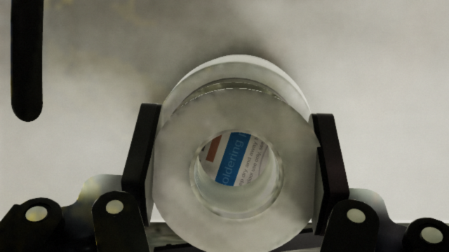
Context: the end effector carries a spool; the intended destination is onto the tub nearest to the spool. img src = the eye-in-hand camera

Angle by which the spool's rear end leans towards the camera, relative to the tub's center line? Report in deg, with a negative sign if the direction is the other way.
8
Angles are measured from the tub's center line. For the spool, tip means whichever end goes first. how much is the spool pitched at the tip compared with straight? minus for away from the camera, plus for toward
-8°
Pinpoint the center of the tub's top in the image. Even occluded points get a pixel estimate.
(233, 146)
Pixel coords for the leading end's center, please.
(233, 152)
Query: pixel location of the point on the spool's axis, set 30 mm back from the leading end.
(235, 167)
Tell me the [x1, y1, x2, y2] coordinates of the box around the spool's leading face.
[161, 81, 305, 221]
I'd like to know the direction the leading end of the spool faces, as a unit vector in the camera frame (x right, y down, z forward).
[0.00, -0.10, 0.99]
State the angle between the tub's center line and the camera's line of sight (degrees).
16 deg
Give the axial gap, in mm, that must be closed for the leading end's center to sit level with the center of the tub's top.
7.7 mm
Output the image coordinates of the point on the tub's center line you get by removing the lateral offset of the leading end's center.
(234, 152)
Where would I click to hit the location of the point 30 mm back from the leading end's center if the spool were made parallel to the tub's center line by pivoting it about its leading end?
(235, 180)
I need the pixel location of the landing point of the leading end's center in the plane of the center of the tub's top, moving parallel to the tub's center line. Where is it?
(233, 146)
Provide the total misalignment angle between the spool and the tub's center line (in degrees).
8 deg
